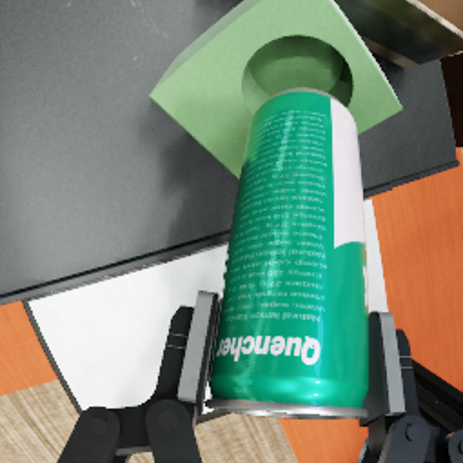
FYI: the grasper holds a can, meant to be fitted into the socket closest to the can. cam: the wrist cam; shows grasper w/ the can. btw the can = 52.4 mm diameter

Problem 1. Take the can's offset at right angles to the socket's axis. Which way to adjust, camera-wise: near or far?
Near.
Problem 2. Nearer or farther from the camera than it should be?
farther
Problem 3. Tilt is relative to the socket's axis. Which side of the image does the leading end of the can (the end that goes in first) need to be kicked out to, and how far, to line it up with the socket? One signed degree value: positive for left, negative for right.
4°
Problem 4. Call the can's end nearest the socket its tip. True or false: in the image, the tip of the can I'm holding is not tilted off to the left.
True
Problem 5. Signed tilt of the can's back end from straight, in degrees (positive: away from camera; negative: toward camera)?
+11°
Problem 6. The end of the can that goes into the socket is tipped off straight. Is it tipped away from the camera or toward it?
toward
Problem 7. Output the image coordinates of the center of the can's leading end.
[303, 124]
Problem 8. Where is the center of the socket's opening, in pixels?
[297, 88]
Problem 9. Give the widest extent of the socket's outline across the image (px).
112 px
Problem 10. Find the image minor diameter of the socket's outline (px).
99 px
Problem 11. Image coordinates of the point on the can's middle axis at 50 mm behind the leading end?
[299, 206]
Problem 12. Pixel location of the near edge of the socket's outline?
[293, 35]
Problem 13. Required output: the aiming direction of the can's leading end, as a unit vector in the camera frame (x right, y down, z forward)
[0.09, -0.81, 0.58]
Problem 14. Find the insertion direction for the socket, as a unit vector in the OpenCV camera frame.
[0.04, -0.68, 0.73]
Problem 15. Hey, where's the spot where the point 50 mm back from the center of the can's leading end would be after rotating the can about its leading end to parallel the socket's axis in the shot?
[307, 189]
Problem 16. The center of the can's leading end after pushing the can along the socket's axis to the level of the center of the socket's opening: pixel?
[302, 113]
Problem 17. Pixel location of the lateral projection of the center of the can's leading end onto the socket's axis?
[298, 98]
